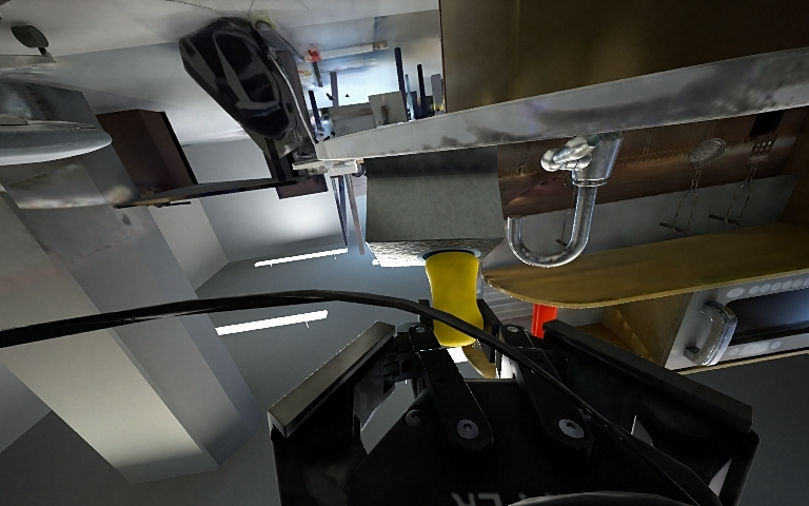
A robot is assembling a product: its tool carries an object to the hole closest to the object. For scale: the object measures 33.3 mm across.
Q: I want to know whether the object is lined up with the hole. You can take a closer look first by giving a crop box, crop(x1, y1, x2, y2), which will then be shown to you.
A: crop(360, 210, 530, 380)
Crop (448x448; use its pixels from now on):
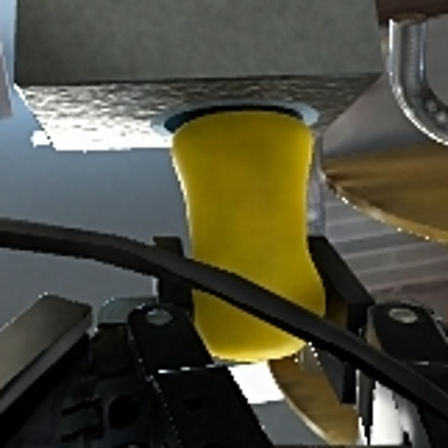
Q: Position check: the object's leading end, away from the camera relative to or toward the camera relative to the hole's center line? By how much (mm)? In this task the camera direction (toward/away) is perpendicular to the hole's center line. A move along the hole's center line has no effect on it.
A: Can't tell exactly from this view: somewhere between 7.0 mm toward and 5.0 mm away. A closer look or another angle would help.
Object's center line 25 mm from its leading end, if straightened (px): (246, 236)
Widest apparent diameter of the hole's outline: 139 px
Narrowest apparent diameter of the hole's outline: 34 px
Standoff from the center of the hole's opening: 3.2 mm
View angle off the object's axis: 72°
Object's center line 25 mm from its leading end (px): (246, 235)
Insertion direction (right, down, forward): [-0.02, -0.96, 0.27]
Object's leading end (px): (238, 132)
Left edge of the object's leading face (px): (170, 136)
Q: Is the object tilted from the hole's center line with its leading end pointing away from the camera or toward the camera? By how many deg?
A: 5° away
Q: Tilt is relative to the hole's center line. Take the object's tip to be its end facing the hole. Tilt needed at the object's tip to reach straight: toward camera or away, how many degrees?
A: Toward, 5°
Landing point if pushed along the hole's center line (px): (237, 119)
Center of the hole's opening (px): (231, 123)
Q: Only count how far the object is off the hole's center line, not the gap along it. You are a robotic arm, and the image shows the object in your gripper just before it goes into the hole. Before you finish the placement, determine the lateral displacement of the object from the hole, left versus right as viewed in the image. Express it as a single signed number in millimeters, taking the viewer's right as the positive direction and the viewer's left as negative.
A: +1.5 mm
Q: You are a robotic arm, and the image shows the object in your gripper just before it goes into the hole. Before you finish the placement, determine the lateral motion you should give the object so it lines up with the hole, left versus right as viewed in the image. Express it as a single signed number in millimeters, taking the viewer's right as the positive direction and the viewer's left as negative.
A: -1.5 mm
